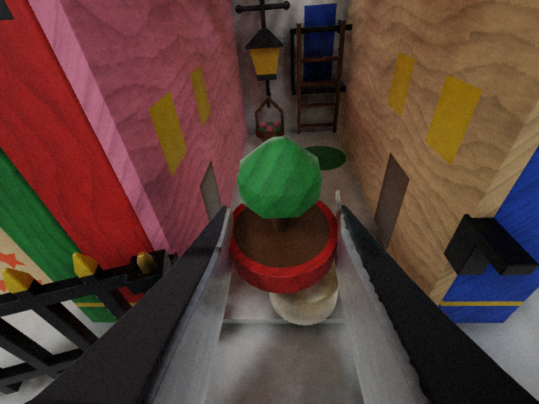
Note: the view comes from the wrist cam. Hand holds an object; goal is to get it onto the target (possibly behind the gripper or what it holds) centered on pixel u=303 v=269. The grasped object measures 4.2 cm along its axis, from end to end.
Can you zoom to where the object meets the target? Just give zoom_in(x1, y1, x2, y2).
zoom_in(80, 70, 390, 380)
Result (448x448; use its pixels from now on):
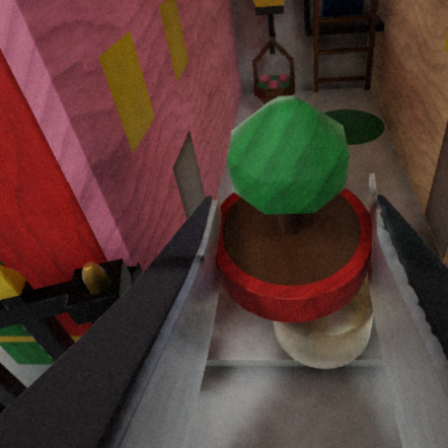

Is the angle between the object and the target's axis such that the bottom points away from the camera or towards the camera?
Away

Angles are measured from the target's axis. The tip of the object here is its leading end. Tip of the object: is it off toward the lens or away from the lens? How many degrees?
Away from the lens, 5.6°

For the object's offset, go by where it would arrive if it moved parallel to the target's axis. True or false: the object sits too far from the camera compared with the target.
False
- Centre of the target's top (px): x=322, y=288
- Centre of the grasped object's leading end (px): x=291, y=251
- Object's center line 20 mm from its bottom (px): x=289, y=194
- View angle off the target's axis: 37.2 degrees
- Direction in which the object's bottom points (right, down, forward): [0.06, 0.72, 0.69]
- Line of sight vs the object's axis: 36.9 degrees
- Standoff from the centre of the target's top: 18.5 mm
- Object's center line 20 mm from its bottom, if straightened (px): x=288, y=189
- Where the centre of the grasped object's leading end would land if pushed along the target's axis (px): x=294, y=296
